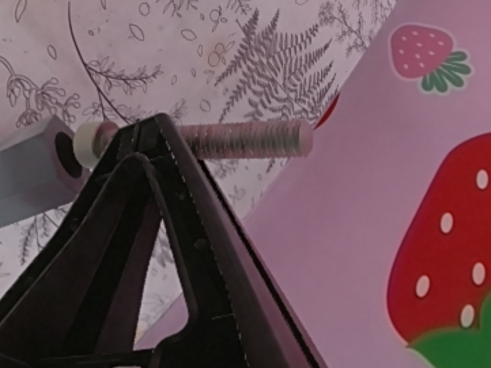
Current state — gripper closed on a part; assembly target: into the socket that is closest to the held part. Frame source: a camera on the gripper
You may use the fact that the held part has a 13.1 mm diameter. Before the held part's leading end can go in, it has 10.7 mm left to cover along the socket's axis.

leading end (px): [88, 144]
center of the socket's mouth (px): [69, 154]
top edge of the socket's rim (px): [59, 131]
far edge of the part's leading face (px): [104, 141]
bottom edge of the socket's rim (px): [79, 178]
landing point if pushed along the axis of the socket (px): [56, 158]
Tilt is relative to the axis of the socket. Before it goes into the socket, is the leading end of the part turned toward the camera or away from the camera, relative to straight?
away
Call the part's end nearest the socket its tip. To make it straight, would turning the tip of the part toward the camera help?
Yes
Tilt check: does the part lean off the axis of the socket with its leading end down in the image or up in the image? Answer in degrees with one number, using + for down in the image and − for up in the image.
-15
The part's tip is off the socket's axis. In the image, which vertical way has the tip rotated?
Up
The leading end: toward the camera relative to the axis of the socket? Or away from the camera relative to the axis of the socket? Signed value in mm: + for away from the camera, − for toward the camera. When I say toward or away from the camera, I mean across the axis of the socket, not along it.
-9
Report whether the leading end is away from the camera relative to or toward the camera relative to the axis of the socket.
toward
